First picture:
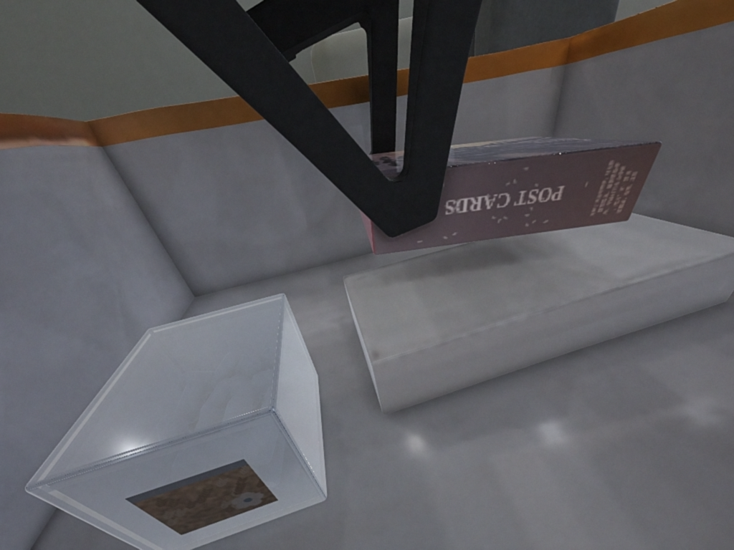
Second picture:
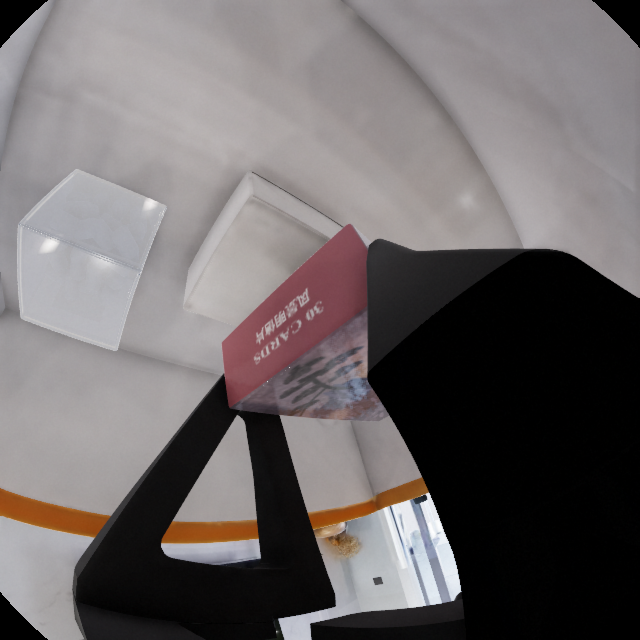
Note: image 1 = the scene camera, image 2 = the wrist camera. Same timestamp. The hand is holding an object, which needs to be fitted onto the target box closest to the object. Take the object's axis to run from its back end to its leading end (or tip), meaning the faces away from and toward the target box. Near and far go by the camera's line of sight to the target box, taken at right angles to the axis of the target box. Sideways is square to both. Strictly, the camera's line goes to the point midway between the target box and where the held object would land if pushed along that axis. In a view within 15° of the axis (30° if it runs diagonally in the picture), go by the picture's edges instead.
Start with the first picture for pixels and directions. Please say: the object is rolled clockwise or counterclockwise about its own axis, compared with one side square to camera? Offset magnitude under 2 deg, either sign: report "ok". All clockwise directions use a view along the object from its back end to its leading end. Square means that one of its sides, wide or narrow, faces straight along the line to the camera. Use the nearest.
Counterclockwise
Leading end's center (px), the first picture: [466, 214]
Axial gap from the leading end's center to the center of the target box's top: 22 mm
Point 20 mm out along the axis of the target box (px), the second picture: [369, 355]
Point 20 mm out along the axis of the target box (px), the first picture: [531, 214]
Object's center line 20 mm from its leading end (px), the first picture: [472, 160]
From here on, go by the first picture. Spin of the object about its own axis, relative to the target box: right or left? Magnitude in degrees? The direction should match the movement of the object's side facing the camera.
Left, 6.8 deg
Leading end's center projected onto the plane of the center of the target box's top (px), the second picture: [342, 290]
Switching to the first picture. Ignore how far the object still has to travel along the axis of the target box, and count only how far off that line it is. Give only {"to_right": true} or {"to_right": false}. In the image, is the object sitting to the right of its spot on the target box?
{"to_right": false}
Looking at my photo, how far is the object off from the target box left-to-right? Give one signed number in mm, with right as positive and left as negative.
-23 mm
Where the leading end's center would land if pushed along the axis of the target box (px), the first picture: [465, 261]
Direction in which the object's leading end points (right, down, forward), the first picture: [0.09, 0.86, 0.51]
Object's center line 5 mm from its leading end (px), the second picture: [363, 342]
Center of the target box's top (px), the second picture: [355, 321]
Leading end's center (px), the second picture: [358, 331]
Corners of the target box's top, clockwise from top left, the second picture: [252, 192], [461, 327], [397, 375], [180, 310]
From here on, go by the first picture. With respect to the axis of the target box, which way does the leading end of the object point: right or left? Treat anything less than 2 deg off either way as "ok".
Left
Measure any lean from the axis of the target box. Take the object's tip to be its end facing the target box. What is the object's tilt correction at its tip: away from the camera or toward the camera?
The tip needs 1.9° away from the camera.
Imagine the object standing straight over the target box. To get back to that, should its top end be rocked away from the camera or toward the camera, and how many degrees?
Toward the camera, 1.9 degrees.
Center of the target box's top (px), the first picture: [524, 260]
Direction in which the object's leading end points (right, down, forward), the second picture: [-0.27, -0.77, 0.58]
